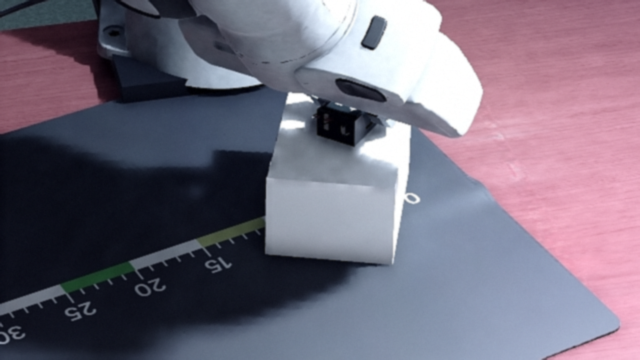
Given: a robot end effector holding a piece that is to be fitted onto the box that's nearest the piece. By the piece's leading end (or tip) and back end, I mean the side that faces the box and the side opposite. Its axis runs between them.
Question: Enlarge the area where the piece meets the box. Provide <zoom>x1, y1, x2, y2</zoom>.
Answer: <zoom>190, 0, 500, 310</zoom>
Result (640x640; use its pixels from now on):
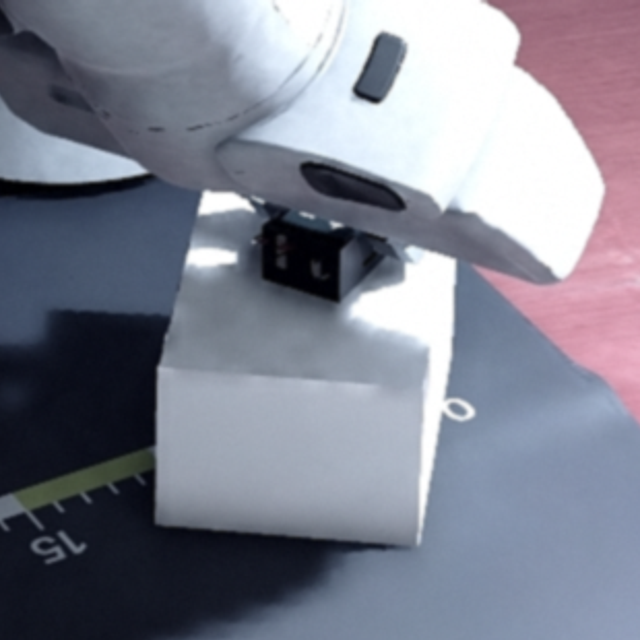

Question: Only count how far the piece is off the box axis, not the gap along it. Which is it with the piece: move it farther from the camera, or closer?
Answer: Move it closer to the camera, 15.9 mm.

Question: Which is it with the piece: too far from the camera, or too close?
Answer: Too far from the camera, 15.9 mm.
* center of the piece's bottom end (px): (341, 250)
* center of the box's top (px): (311, 282)
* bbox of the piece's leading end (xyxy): [261, 198, 421, 304]
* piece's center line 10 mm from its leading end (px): (342, 224)
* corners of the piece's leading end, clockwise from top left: (261, 279), (344, 198), (421, 222), (339, 304)
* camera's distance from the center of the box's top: 161.3 cm
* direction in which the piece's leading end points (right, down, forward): [0.00, 0.82, 0.57]
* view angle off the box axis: 55.2°
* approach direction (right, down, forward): [0.00, 0.81, 0.58]
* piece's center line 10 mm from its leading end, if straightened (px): (342, 225)
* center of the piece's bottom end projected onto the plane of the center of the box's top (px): (341, 255)
